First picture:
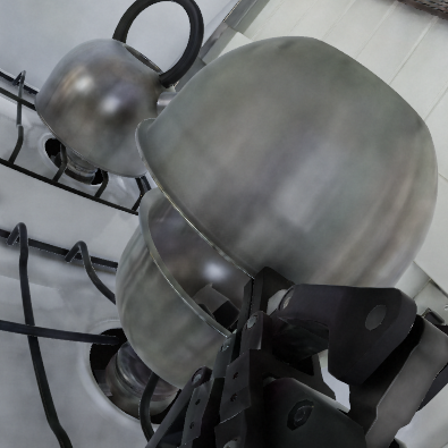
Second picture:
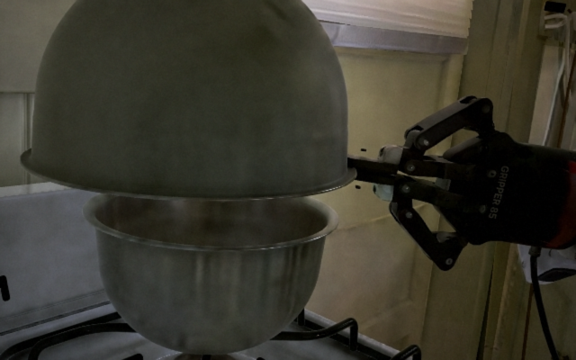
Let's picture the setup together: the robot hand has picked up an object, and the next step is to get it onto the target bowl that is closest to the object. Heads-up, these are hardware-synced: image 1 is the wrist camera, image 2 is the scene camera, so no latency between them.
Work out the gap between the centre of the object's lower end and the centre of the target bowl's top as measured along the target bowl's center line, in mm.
36
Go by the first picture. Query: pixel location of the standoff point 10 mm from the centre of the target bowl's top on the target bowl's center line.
[257, 258]
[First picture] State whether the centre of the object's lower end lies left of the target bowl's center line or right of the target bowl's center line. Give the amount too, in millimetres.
16 mm left
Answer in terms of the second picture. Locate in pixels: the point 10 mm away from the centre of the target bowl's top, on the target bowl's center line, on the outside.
[215, 193]
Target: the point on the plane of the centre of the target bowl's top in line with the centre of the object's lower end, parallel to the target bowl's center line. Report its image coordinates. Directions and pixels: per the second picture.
[194, 211]
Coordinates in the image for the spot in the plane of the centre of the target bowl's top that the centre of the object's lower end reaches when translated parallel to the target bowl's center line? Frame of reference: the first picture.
[235, 249]
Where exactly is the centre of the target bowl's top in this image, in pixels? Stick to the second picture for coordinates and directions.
[214, 207]
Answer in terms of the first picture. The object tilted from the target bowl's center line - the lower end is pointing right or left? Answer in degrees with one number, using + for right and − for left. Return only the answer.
0
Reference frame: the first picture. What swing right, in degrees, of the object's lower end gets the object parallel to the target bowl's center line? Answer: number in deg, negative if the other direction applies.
0
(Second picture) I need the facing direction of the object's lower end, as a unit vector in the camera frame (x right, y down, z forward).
[-0.07, 0.97, 0.22]
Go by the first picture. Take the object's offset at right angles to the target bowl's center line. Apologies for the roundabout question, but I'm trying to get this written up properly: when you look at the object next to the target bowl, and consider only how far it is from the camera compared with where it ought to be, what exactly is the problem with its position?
It's too far from the camera
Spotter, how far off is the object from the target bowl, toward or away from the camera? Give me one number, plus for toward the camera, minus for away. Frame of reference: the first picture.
-10 mm
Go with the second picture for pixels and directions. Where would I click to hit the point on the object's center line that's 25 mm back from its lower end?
[197, 123]
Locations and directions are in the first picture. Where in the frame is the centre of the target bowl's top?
[248, 268]
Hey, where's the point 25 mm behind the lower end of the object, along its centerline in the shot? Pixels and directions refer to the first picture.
[287, 187]
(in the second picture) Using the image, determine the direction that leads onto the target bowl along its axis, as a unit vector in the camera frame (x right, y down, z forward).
[-0.07, 0.98, 0.21]
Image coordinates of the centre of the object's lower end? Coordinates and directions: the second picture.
[196, 160]
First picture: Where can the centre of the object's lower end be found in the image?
[265, 214]
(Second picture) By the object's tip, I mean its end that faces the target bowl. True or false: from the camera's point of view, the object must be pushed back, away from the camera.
True
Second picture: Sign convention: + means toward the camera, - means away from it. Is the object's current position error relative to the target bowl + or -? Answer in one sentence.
The error is +.
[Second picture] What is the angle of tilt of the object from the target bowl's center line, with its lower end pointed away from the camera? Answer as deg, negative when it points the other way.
0
